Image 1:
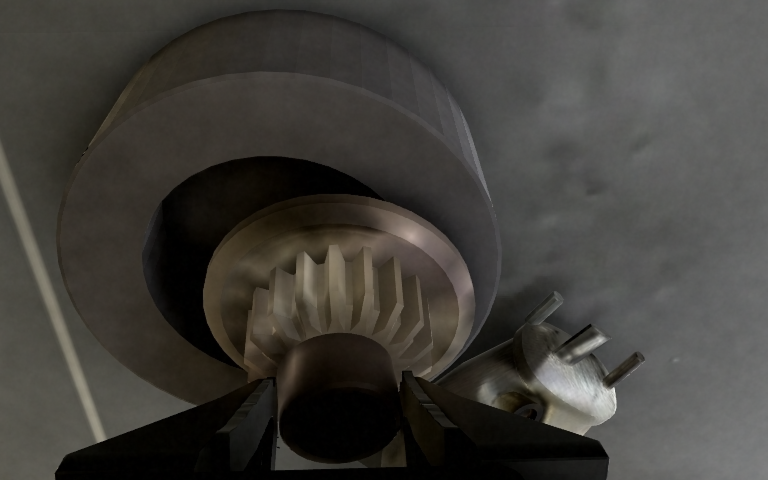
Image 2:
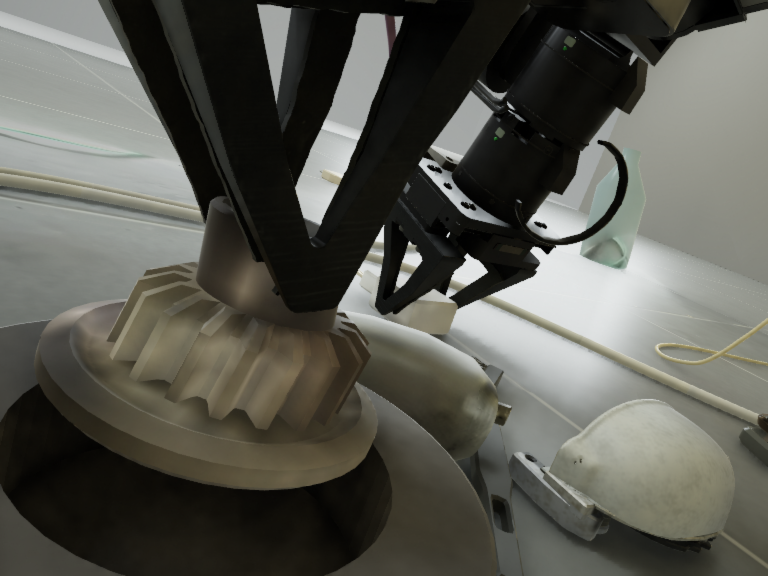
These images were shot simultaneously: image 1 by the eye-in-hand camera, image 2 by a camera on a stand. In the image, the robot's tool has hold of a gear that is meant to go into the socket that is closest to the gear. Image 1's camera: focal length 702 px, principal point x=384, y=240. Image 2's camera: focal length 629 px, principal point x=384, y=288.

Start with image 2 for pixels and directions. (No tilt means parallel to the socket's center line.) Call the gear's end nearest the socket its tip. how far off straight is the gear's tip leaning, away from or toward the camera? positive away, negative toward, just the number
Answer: -2°

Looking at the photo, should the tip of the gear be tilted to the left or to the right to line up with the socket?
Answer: To the right.

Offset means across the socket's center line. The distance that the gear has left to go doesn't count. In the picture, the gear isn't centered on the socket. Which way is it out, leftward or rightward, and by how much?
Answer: Leftward, 3.1 mm

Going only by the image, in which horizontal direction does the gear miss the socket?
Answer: Leftward

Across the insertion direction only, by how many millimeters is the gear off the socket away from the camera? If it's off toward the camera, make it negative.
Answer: +17.4 mm

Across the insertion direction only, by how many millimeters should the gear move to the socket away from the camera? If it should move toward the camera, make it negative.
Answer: -17.4 mm

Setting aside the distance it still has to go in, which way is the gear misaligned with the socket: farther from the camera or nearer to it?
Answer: Farther
